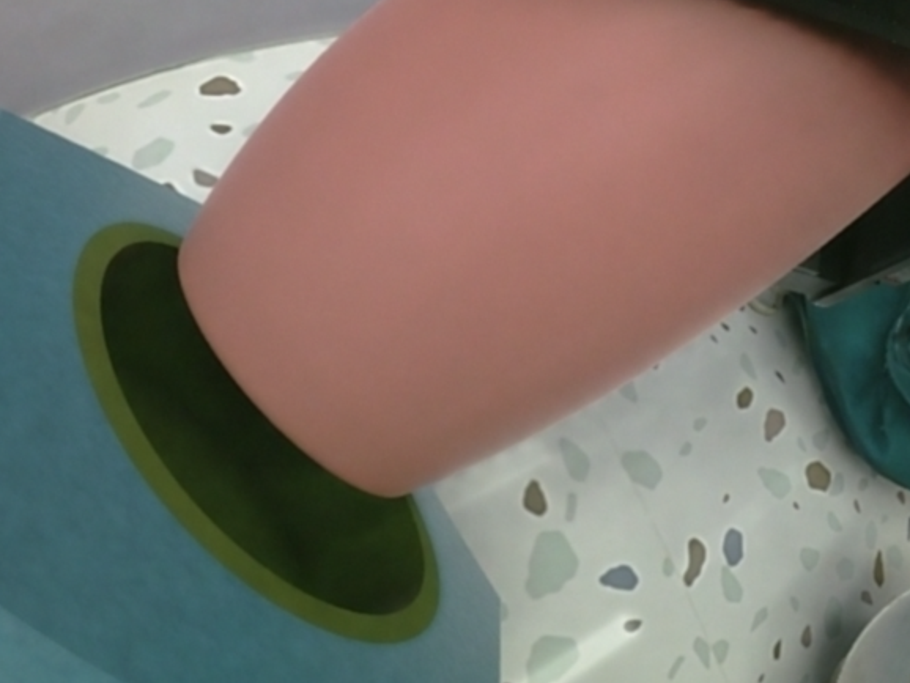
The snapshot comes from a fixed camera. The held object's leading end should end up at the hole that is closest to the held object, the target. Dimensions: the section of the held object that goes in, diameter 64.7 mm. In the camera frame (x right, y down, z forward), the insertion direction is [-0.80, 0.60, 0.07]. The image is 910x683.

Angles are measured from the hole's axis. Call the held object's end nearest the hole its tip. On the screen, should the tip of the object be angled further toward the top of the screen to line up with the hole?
Yes
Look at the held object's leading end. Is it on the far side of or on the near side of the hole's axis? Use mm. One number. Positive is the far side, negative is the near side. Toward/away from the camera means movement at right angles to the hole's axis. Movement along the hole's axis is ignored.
7.8
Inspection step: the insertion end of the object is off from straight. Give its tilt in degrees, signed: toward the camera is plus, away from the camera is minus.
1.8°
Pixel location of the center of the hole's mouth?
[282, 411]
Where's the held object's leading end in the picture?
[295, 366]
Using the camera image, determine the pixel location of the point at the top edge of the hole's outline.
[151, 241]
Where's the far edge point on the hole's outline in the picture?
[324, 370]
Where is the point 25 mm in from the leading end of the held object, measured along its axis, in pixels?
[417, 261]
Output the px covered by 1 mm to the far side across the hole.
2.5
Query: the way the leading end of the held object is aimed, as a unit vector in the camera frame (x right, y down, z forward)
[-0.77, 0.63, 0.05]
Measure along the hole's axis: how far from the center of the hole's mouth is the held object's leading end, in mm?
3.4 mm
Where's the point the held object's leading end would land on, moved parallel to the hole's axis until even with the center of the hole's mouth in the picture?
[279, 380]
